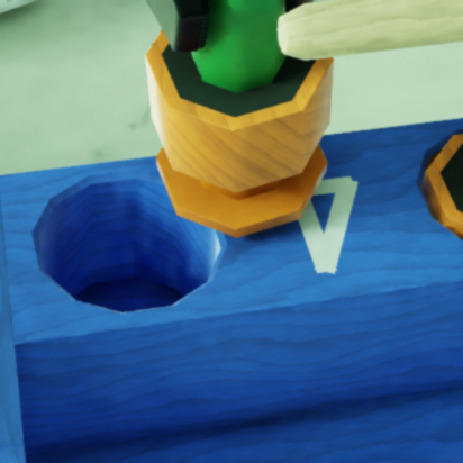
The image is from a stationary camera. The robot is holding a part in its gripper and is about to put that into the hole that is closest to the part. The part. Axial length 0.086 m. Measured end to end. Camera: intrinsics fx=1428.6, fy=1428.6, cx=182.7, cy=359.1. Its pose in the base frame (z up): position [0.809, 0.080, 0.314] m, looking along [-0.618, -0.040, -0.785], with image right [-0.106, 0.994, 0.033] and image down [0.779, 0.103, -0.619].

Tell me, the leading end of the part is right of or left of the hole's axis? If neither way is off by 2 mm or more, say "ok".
Right
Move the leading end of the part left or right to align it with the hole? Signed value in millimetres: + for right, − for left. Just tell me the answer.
-27.2
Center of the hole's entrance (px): (129, 238)
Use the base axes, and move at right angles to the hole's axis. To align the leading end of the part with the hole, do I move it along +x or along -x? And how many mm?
+x, 23.0 mm
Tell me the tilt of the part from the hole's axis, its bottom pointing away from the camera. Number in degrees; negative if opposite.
8.7
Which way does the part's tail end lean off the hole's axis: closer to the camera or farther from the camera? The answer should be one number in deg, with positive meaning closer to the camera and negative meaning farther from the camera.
8.7
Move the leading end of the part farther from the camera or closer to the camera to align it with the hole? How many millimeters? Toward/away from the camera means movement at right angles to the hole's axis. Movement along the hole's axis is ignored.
Closer, 21.2 mm
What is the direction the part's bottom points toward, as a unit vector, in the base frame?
[-0.16, 0.06, -0.99]
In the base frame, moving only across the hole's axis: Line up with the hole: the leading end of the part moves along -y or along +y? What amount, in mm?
-y, 25.7 mm
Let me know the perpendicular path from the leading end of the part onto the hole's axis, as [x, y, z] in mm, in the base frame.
[23.0, -25.7, 0.0]
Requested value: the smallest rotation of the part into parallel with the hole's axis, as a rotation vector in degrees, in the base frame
[-4, -9, 0]
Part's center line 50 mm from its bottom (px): (238, 32)
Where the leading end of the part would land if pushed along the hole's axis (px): (240, 183)
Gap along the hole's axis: 5.3 mm
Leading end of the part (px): (241, 168)
